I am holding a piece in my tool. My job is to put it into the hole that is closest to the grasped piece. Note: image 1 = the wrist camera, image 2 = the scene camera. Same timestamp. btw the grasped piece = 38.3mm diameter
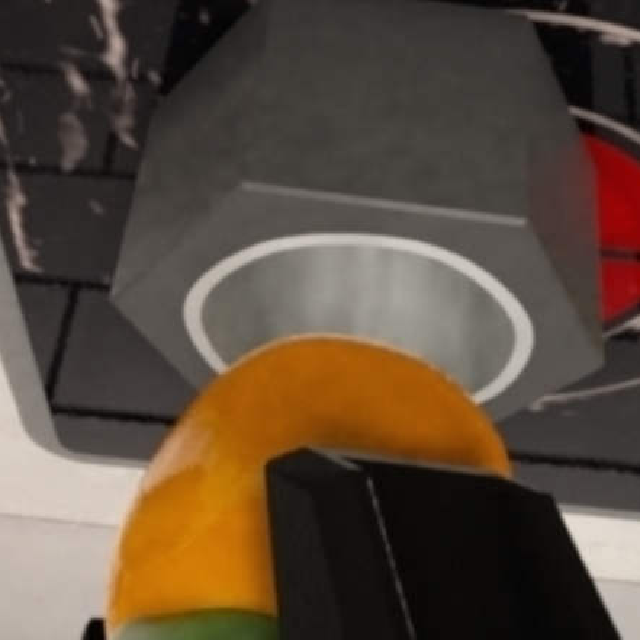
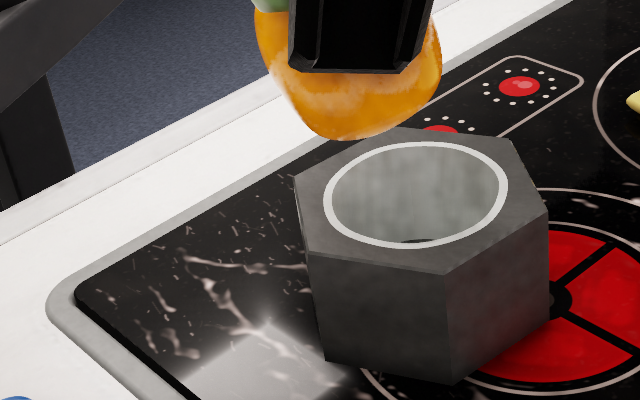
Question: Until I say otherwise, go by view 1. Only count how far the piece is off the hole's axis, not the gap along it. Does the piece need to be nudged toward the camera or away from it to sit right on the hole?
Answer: Away from it
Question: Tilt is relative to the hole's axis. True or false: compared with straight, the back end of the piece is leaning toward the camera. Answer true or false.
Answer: true
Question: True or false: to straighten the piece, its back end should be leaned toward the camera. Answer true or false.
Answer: false
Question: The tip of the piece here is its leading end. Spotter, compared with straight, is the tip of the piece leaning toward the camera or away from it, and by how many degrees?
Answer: Away from the camera, 11°
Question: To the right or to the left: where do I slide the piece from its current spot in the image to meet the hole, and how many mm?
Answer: To the left, 1.8 mm
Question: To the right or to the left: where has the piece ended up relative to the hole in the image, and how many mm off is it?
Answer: To the right, 1.8 mm
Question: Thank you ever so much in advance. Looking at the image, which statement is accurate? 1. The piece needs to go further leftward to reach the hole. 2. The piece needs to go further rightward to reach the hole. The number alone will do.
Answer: 1
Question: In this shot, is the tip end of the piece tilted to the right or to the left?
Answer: It's tilted to the right.
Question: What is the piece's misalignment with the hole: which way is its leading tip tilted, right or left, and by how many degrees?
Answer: Right, 11 degrees
